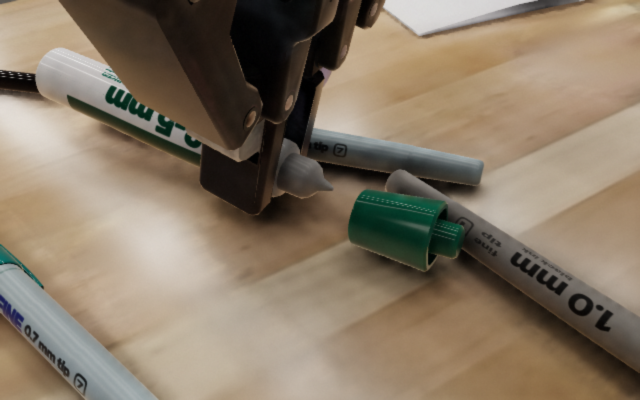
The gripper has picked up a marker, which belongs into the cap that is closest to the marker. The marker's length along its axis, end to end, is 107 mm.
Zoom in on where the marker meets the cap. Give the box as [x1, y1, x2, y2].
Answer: [250, 120, 430, 300]
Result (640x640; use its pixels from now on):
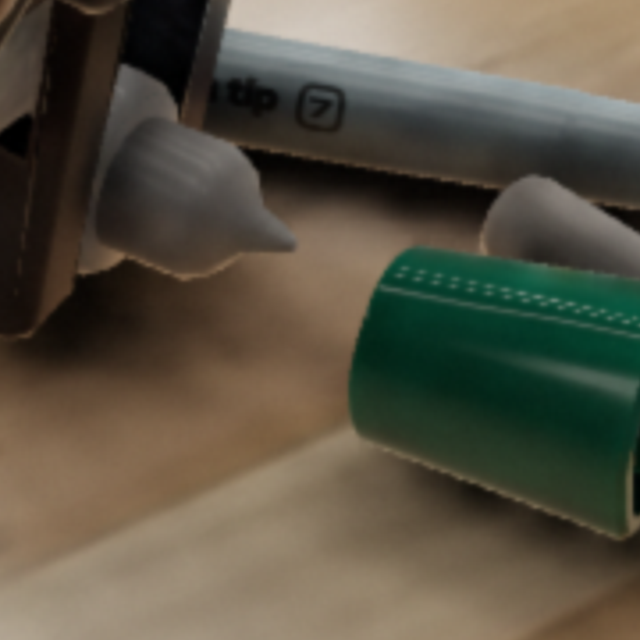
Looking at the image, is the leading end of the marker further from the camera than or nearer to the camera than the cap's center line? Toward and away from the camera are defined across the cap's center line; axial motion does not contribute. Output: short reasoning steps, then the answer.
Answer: Leading end at x=295, y=246, cap at x=389, y=342
Gap along the axis ≈ 11.8 mm
Pushed straight in, it lands at x=430, y=284
Its miss has a component of 22.7 px further from the camera
Scale that way ≈ 3.9 px/mm
Offset = 22.7 / 3.9 = 5.8 mm
Answer: further
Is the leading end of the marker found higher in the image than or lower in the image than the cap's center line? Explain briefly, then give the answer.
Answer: Leading end at x=295, y=246, cap at x=389, y=342
Gap along the axis ≈ 11.8 mm
Pushed straight in, it lands at x=430, y=284
Its miss has a component of 66.7 px toward the top of the picture
Scale that way ≈ 12.79 px/mm
Offset = 66.7 / 12.79 = 5.2 mm
Answer: higher
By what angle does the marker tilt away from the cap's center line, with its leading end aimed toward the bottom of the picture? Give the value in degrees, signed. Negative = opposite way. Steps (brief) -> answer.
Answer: Leading end at x=295, y=246
10 mm back along its center line: x=189, y=201
If it were straight, that would be at x=187, y=216
The difference has a component of 14.6 px toward the top of the picture
At about 12.09 px/mm, that's 14.6 / 12.09 = 1.2 mm
Its rear end leans asin(1.2 / 10) = 7° that way, so its leading end points toward the bottom of the picture
Answer: 7
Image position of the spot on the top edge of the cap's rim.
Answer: x=414, y=254
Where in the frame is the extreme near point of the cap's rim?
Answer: x=361, y=335
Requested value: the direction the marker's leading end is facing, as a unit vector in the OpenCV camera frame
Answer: [0.87, 0.38, -0.31]
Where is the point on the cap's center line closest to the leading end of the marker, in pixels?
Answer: x=252, y=302
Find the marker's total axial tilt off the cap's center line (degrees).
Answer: 8
